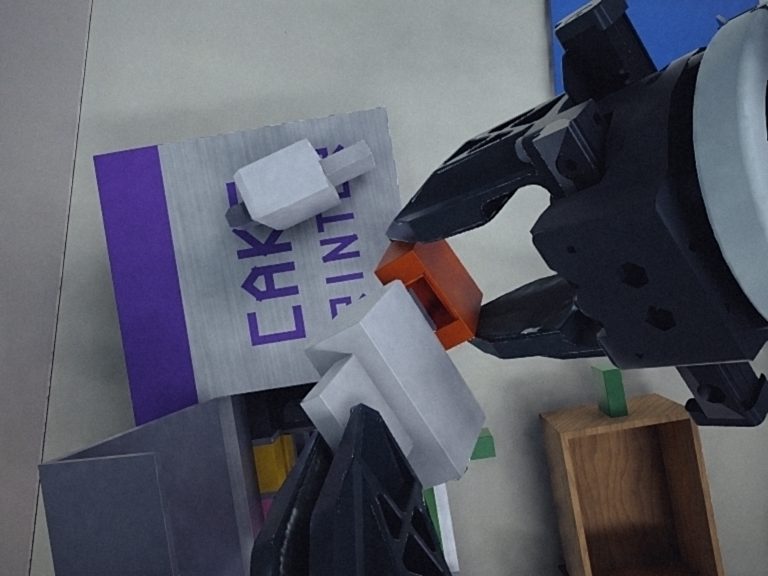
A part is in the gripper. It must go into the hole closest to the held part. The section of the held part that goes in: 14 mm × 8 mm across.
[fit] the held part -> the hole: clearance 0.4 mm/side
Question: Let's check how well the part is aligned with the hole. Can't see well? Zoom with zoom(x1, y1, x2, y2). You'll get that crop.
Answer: zoom(300, 230, 520, 450)
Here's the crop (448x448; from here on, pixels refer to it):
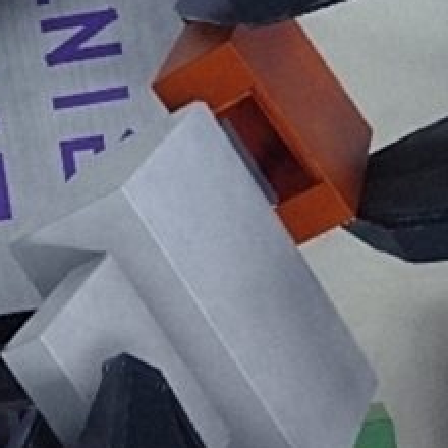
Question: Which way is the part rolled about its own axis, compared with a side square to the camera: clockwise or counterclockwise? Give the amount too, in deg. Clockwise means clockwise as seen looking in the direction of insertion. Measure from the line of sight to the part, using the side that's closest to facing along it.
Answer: 23.5° clockwise
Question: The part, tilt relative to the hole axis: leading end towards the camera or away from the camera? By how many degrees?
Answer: 1.0° away
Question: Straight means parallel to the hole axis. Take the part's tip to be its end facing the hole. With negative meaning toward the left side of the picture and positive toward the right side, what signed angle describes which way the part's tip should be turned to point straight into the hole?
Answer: -7.9°
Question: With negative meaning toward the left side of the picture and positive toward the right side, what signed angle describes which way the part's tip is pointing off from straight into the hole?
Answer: +7.9°
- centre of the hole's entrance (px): (253, 151)
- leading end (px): (236, 161)
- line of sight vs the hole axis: 30.3°
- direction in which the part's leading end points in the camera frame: [0.35, -0.38, 0.85]
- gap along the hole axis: 3.9 mm
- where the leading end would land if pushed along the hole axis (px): (241, 148)
